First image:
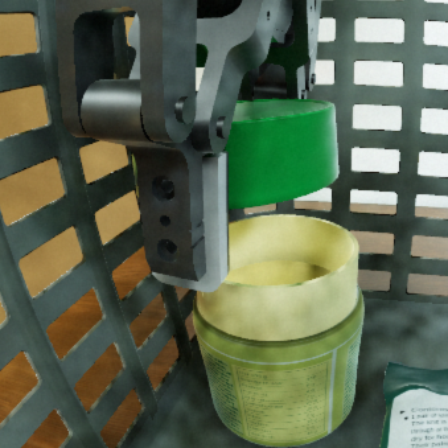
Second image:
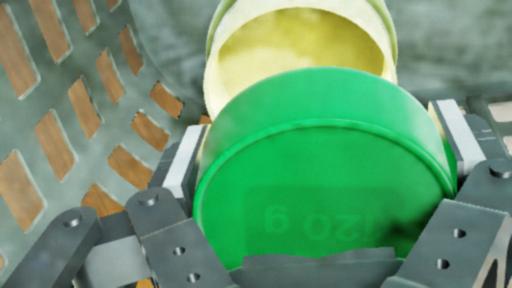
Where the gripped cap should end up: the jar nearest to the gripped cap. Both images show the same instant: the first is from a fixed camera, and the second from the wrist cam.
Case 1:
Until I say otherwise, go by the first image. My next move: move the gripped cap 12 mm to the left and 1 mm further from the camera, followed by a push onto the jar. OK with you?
Not yet. That move goes the wrong way. Move the gripped cap 12 mm to the right and 1 mm further from the camera. Then slide it straight on.

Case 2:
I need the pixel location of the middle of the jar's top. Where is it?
(274, 244)

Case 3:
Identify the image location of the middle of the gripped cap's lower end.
(237, 175)

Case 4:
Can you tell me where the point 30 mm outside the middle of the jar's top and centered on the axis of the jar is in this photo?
(271, 165)

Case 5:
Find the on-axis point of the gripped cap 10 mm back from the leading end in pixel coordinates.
(234, 146)

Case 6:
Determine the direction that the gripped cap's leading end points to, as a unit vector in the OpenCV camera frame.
[0.04, 0.91, 0.42]

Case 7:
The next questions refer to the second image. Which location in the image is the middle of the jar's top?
(298, 94)

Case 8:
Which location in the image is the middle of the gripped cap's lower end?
(320, 172)

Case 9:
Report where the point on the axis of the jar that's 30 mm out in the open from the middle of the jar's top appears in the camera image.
(296, 149)

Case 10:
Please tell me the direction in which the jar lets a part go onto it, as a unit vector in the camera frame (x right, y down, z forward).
[0.08, -0.57, 0.82]

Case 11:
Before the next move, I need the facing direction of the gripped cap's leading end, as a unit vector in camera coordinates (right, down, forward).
[0.07, -0.59, 0.80]

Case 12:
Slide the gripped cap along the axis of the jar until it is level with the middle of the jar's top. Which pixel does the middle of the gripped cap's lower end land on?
(318, 121)

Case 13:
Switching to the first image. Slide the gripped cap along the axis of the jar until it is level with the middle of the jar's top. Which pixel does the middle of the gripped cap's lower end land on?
(242, 248)
